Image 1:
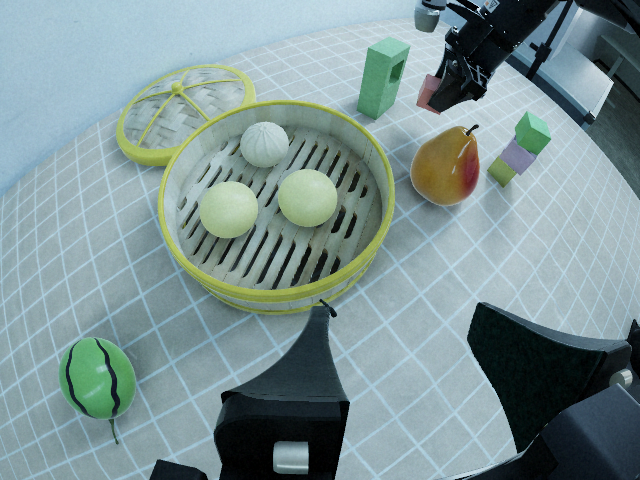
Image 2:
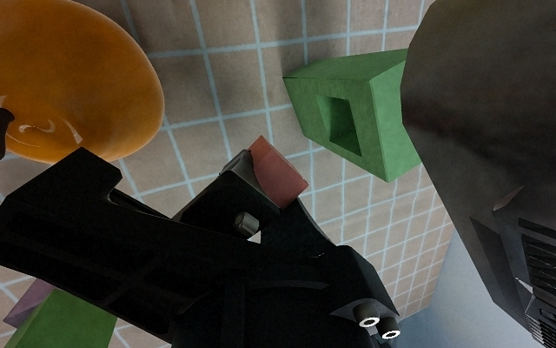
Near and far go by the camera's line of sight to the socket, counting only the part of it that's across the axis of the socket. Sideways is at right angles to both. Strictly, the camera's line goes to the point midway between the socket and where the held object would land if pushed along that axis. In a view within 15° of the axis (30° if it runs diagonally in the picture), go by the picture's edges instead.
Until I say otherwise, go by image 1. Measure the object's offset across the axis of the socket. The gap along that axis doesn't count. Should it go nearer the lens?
Yes

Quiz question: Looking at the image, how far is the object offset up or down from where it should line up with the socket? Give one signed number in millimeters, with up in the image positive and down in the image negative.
-3 mm

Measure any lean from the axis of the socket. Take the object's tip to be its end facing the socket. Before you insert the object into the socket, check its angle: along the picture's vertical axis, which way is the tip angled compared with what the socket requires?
Down

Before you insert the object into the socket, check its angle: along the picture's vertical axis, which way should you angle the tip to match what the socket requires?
Up

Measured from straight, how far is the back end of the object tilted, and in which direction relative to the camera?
18°, away from the camera

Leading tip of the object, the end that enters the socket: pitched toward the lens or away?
Toward the lens
